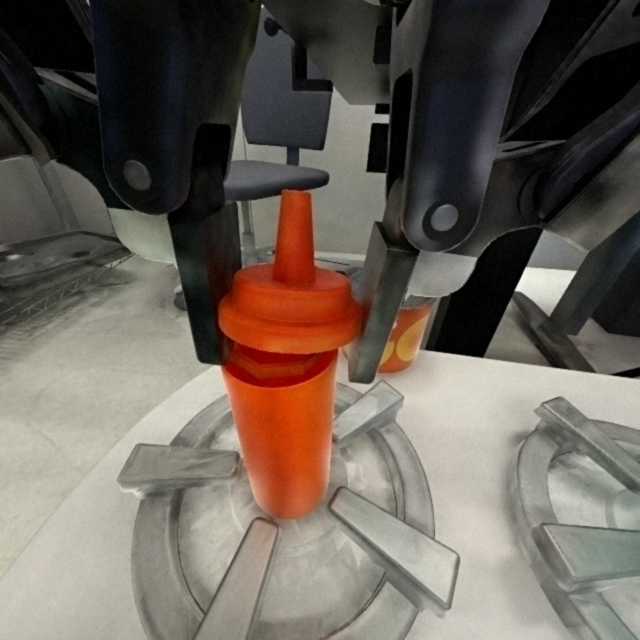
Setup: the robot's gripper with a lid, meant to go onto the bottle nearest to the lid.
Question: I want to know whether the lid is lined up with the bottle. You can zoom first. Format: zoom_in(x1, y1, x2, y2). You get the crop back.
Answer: zoom_in(100, 100, 490, 490)
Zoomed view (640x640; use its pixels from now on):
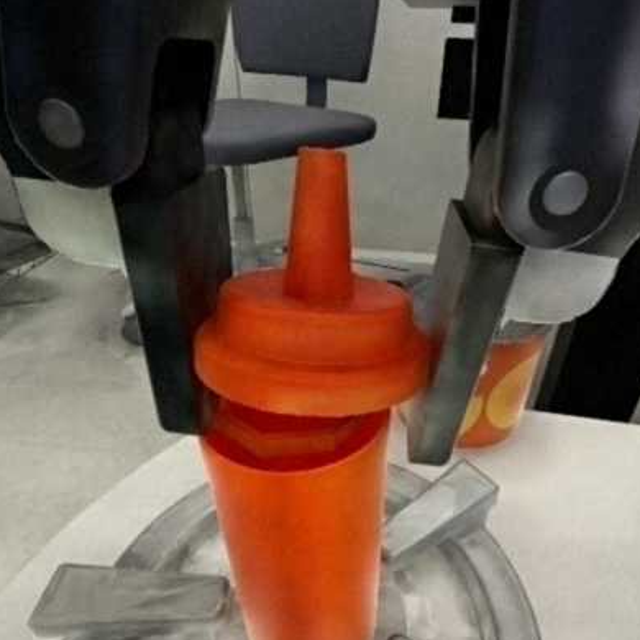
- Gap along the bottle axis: 8.7 mm
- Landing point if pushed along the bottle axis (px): [315, 405]
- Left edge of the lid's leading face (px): [196, 357]

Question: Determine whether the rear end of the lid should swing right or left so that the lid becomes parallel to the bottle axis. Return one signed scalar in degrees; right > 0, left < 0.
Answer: -6.0

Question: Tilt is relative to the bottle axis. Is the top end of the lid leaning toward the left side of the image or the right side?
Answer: Right side
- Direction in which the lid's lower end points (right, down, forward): [-0.11, 0.92, 0.36]
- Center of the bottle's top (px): [293, 383]
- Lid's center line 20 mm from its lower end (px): [324, 232]
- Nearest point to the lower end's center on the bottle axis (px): [291, 342]

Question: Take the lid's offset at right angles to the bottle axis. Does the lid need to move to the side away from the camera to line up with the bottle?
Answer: Yes
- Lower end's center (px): [314, 363]
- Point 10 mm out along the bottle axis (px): [291, 335]

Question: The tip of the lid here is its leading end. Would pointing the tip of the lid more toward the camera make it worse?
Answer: Yes

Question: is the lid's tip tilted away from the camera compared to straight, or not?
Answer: no

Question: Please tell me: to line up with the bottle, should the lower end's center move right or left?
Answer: Left

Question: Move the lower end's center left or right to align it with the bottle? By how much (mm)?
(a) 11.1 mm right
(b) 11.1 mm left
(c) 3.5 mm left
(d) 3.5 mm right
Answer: c
